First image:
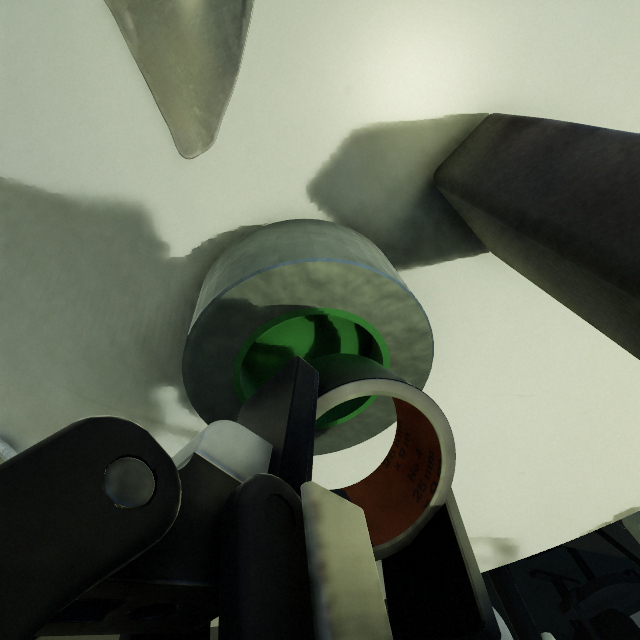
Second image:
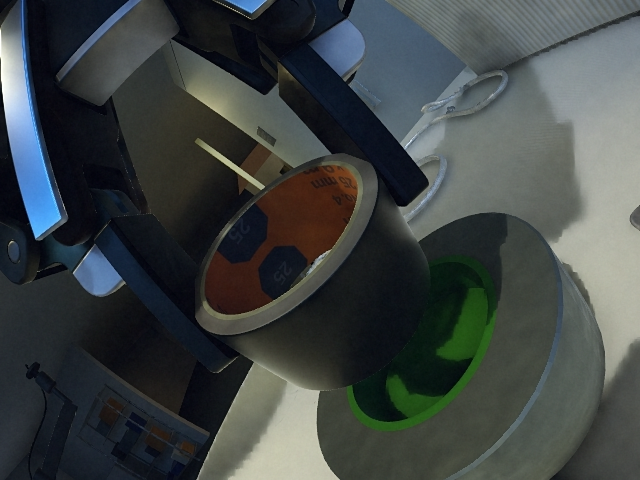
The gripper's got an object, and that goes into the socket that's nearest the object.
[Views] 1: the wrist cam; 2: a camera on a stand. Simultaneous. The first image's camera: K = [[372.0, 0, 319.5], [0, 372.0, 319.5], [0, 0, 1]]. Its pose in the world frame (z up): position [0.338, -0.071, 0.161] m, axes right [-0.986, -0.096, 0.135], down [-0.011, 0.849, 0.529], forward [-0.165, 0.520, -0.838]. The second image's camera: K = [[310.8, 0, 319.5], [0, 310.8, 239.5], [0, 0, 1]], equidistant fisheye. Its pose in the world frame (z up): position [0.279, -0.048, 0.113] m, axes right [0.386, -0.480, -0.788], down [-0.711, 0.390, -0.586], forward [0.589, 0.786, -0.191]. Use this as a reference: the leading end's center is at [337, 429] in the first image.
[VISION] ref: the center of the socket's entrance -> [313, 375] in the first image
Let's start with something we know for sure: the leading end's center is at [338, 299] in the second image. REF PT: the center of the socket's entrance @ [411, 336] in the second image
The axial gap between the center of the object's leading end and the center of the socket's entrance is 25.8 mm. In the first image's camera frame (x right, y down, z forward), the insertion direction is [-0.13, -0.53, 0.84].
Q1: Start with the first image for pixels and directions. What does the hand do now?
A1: Swing the object's rear end 10 degrees to the left and 22 degrees away from the viewer, pivoting on its leading end. Move the object 4 mm to the left. Then guide it straight in.
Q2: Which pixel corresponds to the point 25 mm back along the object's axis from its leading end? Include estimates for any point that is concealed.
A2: [367, 474]
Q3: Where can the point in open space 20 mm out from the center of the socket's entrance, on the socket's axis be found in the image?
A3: [321, 418]
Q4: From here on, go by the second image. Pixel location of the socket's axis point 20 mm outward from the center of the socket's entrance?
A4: [358, 300]
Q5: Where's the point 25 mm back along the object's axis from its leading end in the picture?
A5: [272, 231]
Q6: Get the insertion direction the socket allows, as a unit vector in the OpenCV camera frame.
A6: [0.79, 0.59, 0.19]
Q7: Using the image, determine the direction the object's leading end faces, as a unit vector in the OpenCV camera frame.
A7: [0.55, 0.64, 0.54]
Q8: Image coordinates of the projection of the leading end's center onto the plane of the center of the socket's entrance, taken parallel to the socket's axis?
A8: [411, 348]
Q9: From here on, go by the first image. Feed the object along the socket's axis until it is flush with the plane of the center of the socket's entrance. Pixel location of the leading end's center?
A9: [324, 372]
